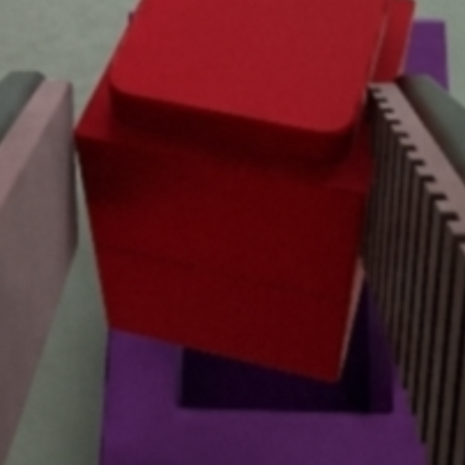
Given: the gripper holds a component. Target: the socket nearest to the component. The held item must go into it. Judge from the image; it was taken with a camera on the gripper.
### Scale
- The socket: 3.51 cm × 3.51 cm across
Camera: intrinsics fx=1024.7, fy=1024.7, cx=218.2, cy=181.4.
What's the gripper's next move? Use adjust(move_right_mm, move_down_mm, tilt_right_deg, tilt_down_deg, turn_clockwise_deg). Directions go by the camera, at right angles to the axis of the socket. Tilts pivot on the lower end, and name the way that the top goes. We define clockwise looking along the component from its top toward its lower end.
adjust(6.4, -0.1, 1, 20, -14)
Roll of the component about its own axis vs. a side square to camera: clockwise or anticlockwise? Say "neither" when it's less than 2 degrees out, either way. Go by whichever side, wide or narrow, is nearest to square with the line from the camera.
clockwise
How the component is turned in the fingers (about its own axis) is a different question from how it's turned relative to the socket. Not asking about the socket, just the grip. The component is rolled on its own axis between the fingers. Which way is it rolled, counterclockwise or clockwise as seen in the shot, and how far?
Clockwise, 16°
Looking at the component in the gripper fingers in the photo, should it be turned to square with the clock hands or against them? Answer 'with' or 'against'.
against
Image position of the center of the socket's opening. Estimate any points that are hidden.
[284, 303]
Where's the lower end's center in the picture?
[250, 260]
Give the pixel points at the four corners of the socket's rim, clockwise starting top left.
[182, 200], [387, 206], [393, 414], [173, 408]
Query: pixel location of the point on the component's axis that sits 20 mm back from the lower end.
[252, 168]
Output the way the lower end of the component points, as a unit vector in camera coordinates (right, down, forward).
[0.01, 0.64, 0.77]
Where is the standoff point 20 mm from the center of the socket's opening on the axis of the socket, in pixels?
[292, 272]
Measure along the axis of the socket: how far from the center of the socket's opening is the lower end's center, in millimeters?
Hard to tell when looking along the axis: about 23 to 41 mm. A side view would help.
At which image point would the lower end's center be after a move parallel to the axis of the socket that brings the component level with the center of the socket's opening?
[245, 304]
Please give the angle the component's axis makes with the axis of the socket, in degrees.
20
